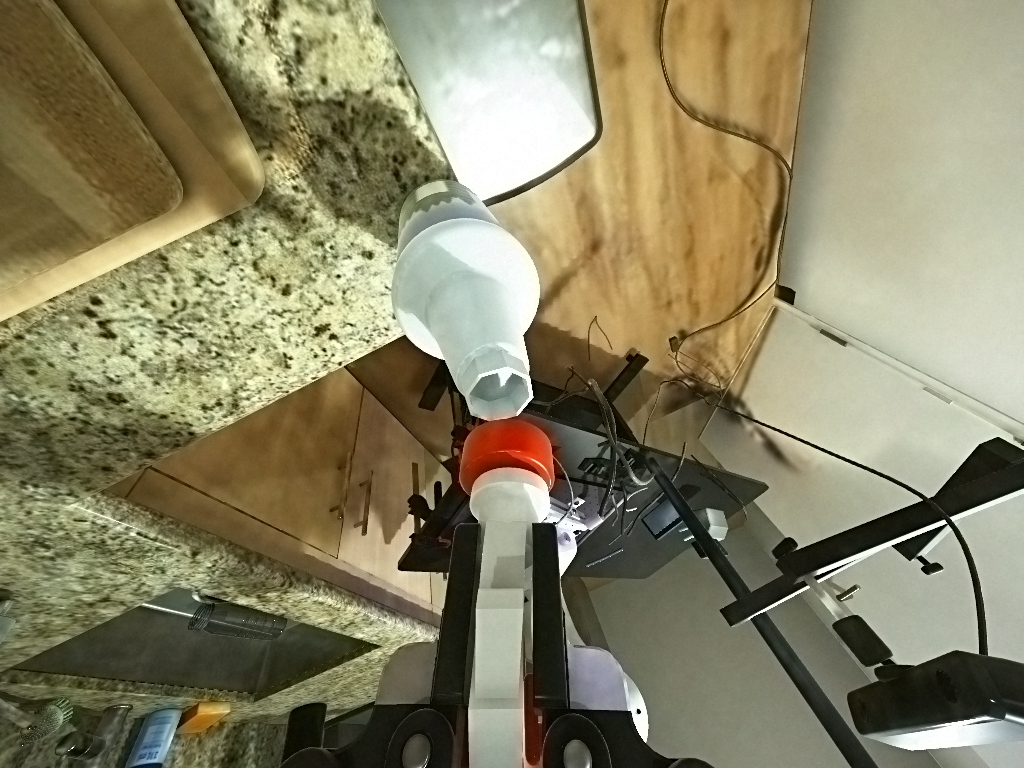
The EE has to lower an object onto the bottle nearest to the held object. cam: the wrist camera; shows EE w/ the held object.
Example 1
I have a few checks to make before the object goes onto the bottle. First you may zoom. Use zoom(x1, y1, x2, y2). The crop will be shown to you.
zoom(310, 208, 870, 768)
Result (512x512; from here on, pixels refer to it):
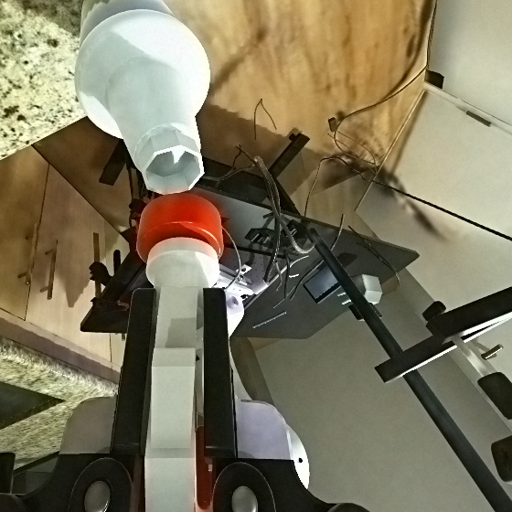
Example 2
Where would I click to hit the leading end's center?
[180, 222]
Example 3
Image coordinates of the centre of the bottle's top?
[173, 172]
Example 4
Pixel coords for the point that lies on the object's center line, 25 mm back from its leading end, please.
[179, 276]
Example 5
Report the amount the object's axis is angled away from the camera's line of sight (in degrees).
48
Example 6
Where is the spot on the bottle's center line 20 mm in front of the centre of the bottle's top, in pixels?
[184, 205]
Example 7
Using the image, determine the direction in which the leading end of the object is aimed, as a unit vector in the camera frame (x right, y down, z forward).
[0.01, -0.60, 0.80]
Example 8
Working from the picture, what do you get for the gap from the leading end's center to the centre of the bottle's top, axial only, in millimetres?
16
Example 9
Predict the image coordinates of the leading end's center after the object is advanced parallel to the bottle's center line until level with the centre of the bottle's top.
[172, 196]
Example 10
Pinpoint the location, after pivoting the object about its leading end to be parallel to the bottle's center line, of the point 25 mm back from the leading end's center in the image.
[196, 276]
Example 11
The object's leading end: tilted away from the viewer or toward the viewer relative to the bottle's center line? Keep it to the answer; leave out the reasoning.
away
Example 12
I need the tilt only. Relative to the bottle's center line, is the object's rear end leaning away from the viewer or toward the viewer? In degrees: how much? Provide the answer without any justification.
4° toward
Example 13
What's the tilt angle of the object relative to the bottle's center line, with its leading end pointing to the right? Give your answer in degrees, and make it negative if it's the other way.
13
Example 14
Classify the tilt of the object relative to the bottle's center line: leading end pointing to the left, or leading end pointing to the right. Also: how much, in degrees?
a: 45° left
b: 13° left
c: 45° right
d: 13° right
d
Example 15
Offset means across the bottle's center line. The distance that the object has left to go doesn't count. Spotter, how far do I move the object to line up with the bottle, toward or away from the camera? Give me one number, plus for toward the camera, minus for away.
+14 mm
